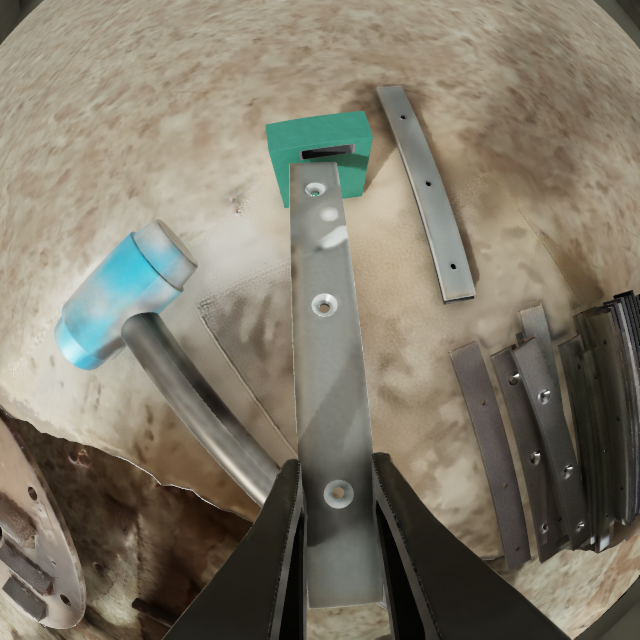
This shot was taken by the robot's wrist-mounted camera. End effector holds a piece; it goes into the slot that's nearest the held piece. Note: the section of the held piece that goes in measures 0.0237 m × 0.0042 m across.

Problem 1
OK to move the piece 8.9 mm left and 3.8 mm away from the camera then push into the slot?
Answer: Not yet. That move goes the wrong way. Swing the piece's rear end 4° right and 17° away from the camera, pivoting on its leading end. Roll it 4° counterclockwise, as seen from its rear end. Shift the piece 8.9 mm right and 3.8 mm away from the camera. Then slide it straight in.
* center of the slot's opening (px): [327, 151]
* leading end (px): [312, 165]
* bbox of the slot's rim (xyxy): [301, 144, 353, 159]
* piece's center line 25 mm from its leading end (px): [315, 198]
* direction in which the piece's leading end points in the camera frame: [-0.06, -0.91, 0.41]
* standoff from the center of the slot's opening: 9.6 mm
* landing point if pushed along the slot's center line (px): [310, 150]
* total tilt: 17°
